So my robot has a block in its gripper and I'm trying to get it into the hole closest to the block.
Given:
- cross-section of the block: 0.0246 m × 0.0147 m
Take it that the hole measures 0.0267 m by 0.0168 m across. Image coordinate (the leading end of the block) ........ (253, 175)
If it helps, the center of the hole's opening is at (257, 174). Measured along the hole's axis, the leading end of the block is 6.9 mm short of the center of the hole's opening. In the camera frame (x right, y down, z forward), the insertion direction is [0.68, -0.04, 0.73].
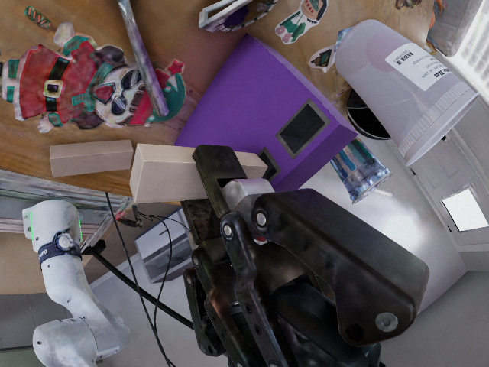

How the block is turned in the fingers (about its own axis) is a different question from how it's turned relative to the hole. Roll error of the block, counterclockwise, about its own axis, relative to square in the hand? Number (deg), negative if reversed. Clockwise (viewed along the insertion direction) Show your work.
Across its leading end, its midline runs from (245, 189) to (261, 159)
Square in the fingers, that would run from (243, 186) to (264, 163)
So it's rolled about 15° counterclockwise
=> 15
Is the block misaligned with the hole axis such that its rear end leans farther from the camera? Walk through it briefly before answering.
Leading end at (253, 175)
50 mm back along its center line: (182, 174)
If it were straight, that would be at (187, 177)
The difference has a component of 5.7 px farther from the camera
At about 1.05 px/mm, that's 5.7 / 1.05 = 5.4 mm
Its rear end leans asin(5.4 / 50) = 6° that way, so its leading end points closer to the camera
=> Yes
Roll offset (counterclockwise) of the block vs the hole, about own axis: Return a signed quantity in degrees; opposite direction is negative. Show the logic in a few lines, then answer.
Across its leading end, its midline runs from (245, 189) to (261, 159)
Matched to the hole, that would run from (243, 186) to (264, 162)
So it's rolled about 14° counterclockwise
=> 14
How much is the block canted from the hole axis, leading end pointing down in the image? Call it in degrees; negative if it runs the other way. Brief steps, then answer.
Leading end at (253, 175)
50 mm back along its center line: (182, 174)
If it were straight, that would be at (187, 177)
The difference has a component of 3.2 px up in the image
At about 1.98 px/mm, that's 3.2 / 1.98 = 1.6 mm
Its rear end leans asin(1.6 / 50) = 2° that way, so its leading end points down in the image
=> 2
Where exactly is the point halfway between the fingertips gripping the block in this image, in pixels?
(200, 166)
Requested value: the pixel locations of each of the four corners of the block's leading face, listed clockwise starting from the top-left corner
(255, 153), (268, 166), (251, 197), (239, 182)
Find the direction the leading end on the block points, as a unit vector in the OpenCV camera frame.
[0.76, -0.01, 0.66]
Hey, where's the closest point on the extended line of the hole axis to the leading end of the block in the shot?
(251, 174)
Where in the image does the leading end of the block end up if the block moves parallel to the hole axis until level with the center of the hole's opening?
(259, 175)
